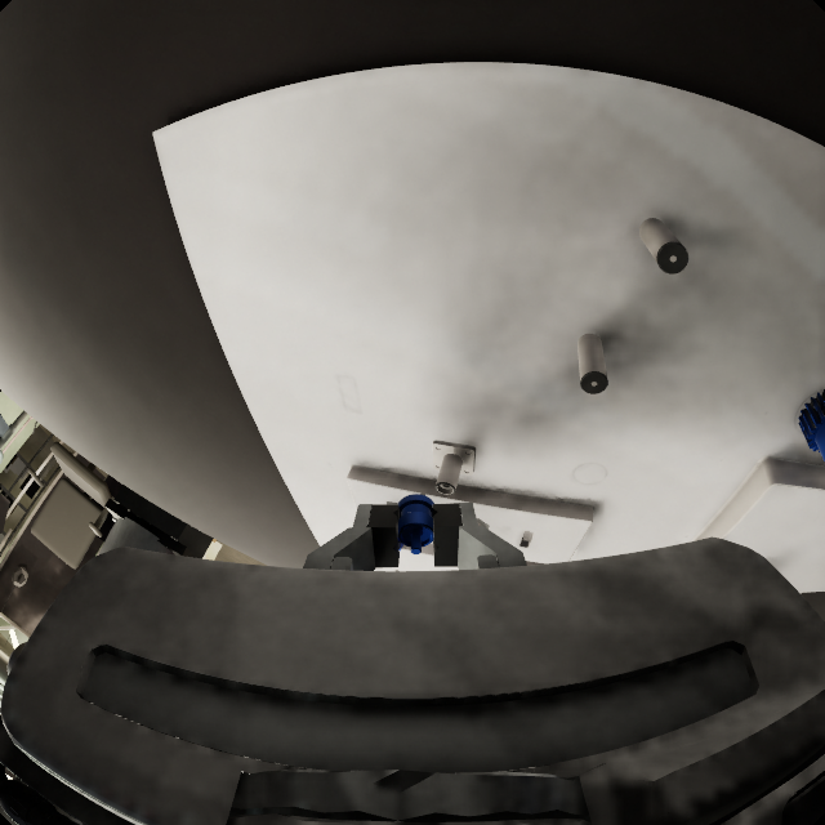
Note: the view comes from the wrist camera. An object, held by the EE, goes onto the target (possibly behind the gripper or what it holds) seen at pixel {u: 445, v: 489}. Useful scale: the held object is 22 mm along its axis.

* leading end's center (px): (416, 507)
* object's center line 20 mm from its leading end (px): (416, 547)
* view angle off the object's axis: 44°
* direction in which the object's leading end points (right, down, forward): [0.01, -0.51, 0.86]
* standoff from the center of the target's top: 11 mm
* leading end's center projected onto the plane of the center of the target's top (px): (423, 485)
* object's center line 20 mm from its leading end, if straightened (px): (401, 553)

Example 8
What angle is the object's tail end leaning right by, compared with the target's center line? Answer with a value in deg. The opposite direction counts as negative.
13

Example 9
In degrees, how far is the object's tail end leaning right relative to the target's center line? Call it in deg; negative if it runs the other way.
13

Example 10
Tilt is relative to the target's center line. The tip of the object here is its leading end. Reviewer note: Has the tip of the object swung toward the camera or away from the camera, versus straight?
The tip has swung 17° away from the camera.

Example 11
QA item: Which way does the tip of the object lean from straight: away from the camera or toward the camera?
The tip leans 17° away from the camera.

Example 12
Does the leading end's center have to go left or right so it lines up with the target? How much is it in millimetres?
right, 9 mm

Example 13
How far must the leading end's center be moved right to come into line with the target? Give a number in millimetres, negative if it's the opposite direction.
9
